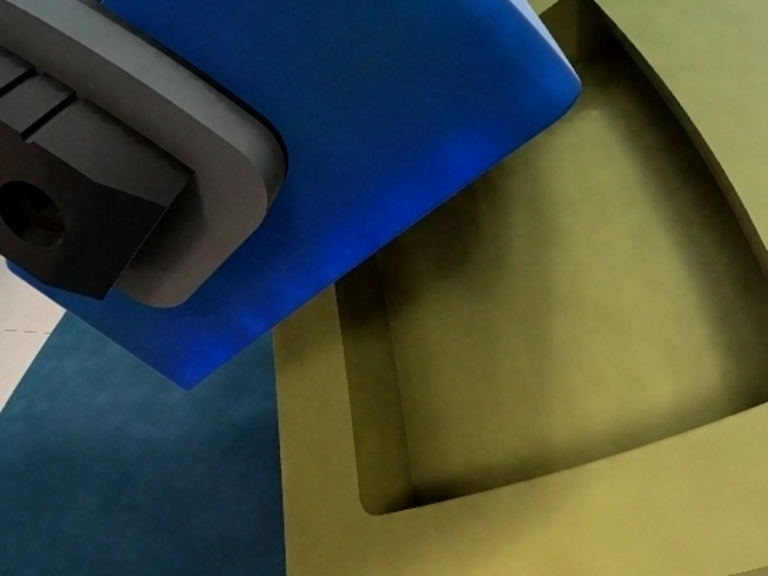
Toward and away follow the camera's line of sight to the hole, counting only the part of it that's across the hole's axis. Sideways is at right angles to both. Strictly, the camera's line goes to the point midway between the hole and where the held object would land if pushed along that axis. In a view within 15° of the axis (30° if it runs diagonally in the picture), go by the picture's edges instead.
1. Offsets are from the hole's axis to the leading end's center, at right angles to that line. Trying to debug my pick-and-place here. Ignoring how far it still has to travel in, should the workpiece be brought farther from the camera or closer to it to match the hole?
Closer
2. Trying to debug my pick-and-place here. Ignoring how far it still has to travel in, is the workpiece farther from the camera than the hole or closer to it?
Farther
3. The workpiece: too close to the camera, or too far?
Too far
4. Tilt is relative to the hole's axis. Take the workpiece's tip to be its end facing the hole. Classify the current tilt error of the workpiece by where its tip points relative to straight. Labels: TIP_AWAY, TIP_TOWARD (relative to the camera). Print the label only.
TIP_TOWARD
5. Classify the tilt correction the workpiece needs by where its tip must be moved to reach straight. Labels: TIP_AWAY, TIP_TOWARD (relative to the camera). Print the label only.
TIP_AWAY
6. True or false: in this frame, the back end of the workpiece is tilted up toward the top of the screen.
True
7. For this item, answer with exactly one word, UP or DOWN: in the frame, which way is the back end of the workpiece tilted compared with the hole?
UP
